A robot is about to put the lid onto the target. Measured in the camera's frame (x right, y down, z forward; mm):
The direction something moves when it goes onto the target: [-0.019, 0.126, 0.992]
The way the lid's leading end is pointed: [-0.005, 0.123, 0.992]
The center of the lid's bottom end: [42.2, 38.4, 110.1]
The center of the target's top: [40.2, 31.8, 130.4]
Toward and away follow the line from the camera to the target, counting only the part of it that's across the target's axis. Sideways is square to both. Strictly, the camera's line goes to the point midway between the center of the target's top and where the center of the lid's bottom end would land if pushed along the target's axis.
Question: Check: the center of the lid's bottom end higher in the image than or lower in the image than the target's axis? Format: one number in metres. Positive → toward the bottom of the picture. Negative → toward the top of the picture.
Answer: 0.0077
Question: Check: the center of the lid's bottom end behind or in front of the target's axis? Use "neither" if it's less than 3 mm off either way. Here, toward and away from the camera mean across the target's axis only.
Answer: behind
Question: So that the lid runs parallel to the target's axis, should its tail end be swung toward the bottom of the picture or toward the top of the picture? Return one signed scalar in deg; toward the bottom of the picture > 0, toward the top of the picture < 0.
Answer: -1
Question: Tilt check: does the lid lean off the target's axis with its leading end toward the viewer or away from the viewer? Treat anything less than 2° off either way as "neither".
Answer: neither
